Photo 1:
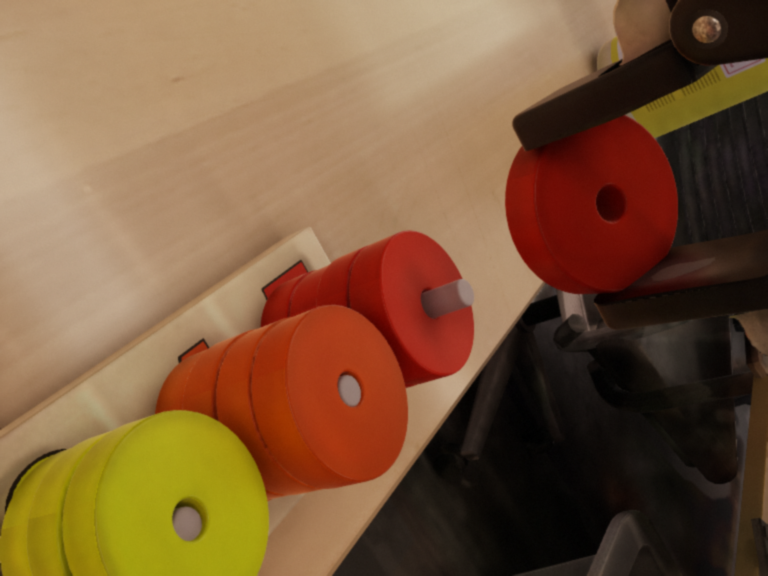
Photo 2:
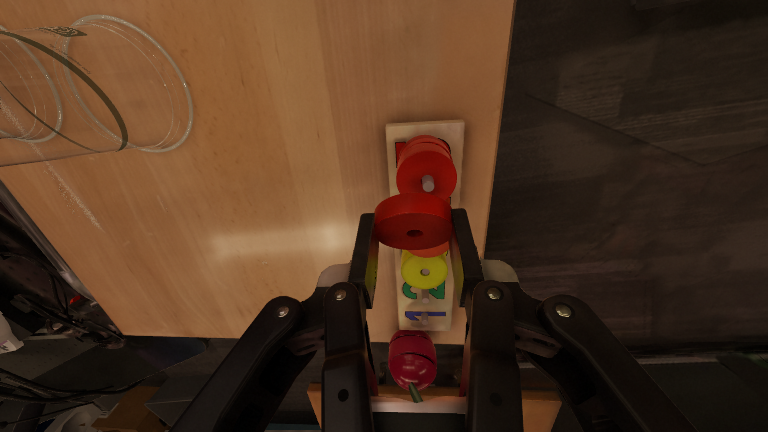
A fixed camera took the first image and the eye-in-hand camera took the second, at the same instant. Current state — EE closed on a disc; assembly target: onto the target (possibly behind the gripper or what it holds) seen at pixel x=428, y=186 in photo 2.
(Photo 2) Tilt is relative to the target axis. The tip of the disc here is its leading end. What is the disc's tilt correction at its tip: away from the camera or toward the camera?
The tip needs 29.9° away from the camera.
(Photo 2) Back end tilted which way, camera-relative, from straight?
Away from the camera.
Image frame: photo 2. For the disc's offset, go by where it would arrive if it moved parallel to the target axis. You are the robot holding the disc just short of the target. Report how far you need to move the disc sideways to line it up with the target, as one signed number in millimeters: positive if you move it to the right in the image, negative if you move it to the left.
+9 mm
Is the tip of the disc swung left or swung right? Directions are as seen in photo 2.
It's swung right.
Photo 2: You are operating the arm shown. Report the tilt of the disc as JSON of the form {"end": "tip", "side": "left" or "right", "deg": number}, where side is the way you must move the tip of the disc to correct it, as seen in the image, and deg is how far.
{"end": "tip", "side": "left", "deg": 1.7}
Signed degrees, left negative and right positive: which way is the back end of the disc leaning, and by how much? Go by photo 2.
-1.7°
